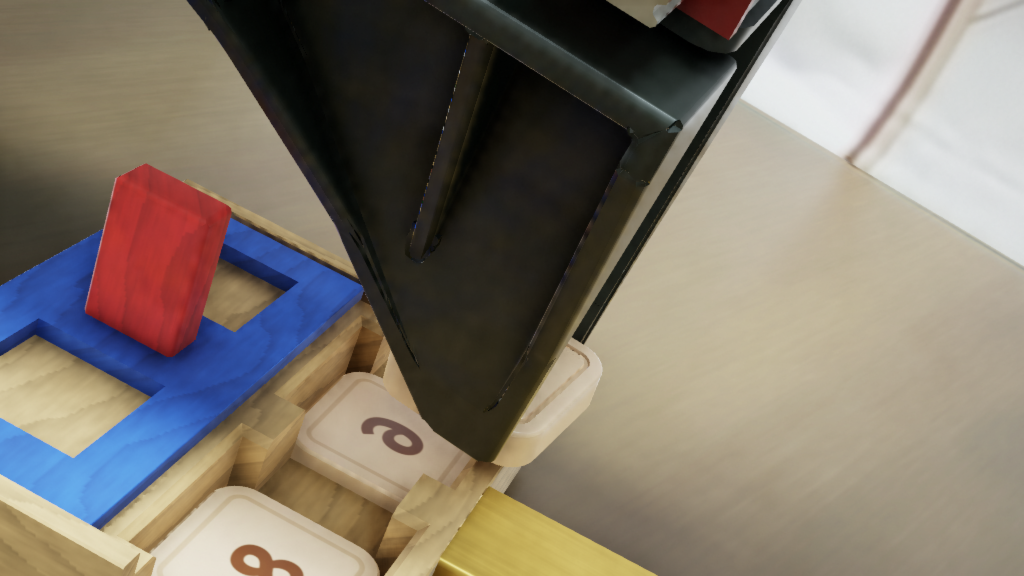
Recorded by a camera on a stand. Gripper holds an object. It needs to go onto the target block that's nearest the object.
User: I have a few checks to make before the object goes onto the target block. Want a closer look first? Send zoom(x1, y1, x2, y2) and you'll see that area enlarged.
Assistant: zoom(230, 86, 720, 576)
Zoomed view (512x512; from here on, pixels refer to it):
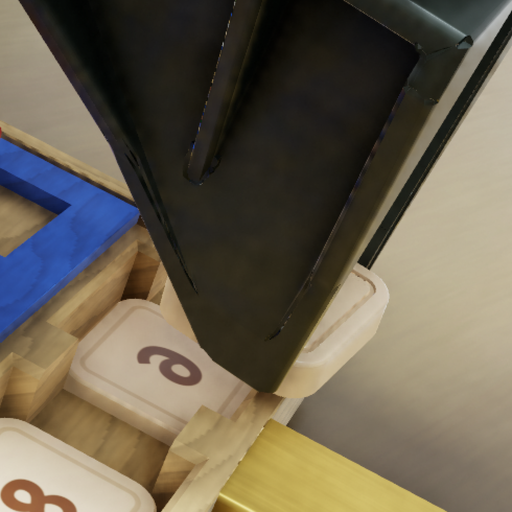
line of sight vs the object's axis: 50°
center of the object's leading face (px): [270, 317]

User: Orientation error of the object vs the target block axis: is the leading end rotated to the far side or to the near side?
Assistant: far side

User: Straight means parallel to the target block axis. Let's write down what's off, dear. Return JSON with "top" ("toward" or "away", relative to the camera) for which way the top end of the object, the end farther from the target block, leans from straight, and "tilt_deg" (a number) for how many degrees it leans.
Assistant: {"top": "toward", "tilt_deg": 8}

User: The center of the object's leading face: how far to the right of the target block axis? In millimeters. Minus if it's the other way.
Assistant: 12
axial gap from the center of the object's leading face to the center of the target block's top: 15 mm
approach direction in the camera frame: [-0.34, 0.82, 0.47]

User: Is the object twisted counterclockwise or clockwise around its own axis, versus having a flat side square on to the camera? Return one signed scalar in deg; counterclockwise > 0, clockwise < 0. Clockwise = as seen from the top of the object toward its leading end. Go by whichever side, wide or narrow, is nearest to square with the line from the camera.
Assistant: -21

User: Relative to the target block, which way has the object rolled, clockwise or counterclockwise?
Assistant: clockwise

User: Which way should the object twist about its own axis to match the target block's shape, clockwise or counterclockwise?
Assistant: counterclockwise
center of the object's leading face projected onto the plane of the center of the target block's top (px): [239, 388]

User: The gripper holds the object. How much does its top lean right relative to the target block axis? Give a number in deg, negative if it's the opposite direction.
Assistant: -4
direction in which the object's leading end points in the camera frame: [-0.25, 0.77, 0.59]
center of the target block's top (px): [169, 364]
